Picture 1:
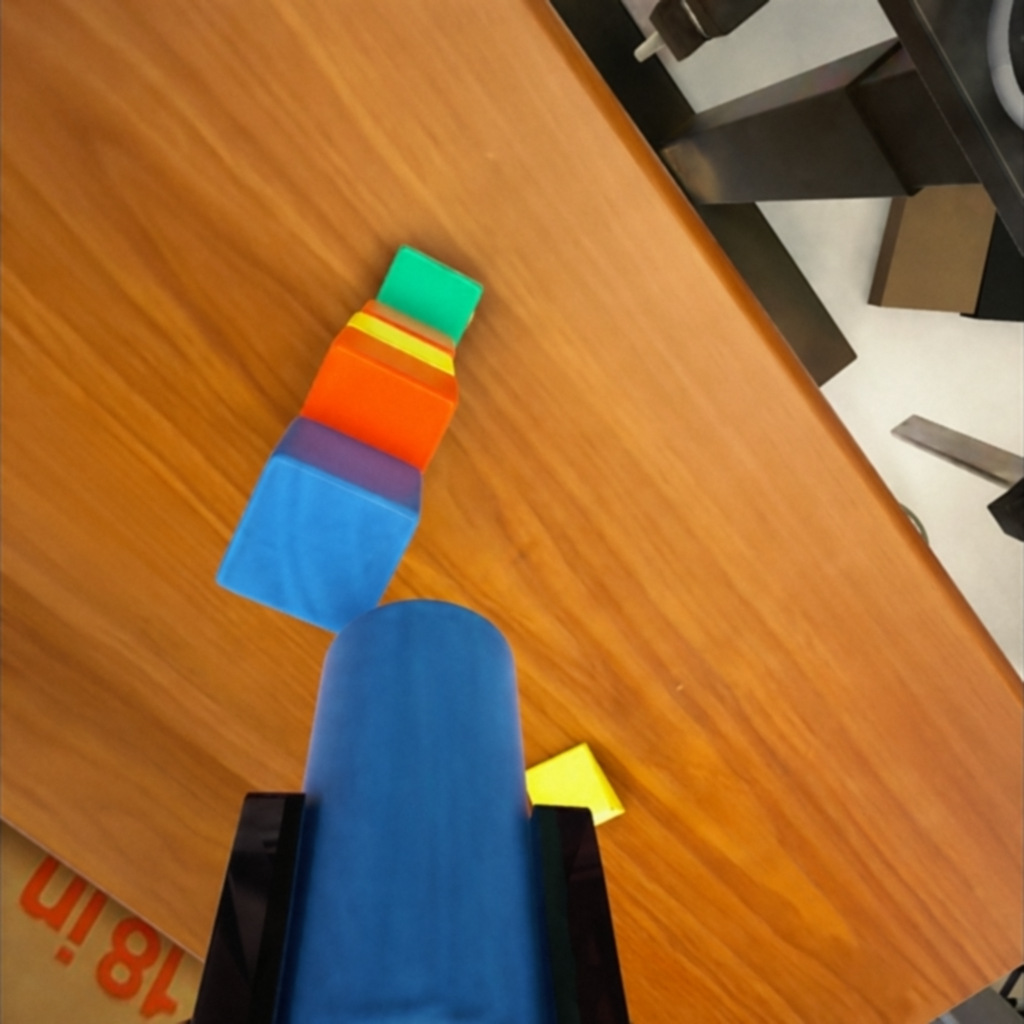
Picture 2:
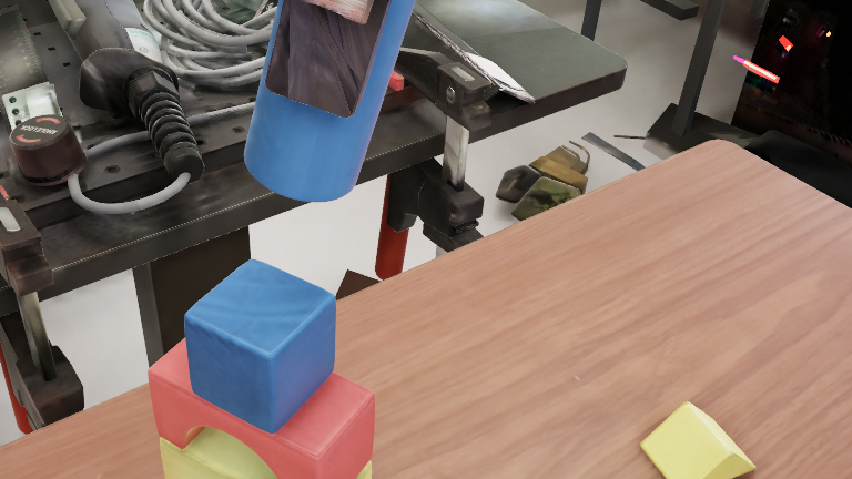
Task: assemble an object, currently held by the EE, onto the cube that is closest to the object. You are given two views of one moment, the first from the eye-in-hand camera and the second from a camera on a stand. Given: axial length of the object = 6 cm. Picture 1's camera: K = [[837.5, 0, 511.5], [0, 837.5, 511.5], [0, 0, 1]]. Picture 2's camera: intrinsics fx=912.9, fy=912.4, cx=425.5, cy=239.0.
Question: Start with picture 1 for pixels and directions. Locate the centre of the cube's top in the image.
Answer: (316,552)
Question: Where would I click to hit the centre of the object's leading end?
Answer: (420,671)
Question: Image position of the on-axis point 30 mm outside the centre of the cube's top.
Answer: (290,627)
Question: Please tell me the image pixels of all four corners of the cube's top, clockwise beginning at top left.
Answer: (270,449), (423,517), (358,645), (210,586)
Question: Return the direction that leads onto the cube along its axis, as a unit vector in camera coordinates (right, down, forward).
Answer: [-0.09, -0.34, 0.94]
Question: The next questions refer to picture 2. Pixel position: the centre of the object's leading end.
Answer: (300,167)
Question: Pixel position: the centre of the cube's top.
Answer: (260,302)
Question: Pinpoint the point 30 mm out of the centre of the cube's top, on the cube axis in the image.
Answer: (256,210)
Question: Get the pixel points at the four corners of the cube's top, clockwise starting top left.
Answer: (179,313), (251,253), (339,292), (271,358)
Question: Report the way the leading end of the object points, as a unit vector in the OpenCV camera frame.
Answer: [-0.29, 0.75, 0.60]
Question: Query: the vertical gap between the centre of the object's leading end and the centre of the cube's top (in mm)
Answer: 30.8 mm
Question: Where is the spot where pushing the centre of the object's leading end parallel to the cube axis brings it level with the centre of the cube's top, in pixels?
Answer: (301,259)
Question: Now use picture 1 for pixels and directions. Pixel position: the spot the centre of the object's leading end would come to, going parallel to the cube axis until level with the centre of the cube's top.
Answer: (422,587)
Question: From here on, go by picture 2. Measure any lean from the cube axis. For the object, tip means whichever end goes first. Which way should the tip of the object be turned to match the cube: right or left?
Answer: Right
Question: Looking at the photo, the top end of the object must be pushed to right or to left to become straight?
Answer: left
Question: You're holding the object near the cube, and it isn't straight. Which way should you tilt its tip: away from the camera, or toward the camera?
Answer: toward
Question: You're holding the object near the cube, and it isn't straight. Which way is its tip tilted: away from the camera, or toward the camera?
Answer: away
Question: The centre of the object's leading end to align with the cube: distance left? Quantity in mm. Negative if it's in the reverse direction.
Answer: 11.4
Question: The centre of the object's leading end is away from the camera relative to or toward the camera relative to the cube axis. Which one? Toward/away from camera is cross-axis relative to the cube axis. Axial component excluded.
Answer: away
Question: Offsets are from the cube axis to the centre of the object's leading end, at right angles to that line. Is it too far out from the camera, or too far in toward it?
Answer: Too far out from the camera, 17.7 mm.
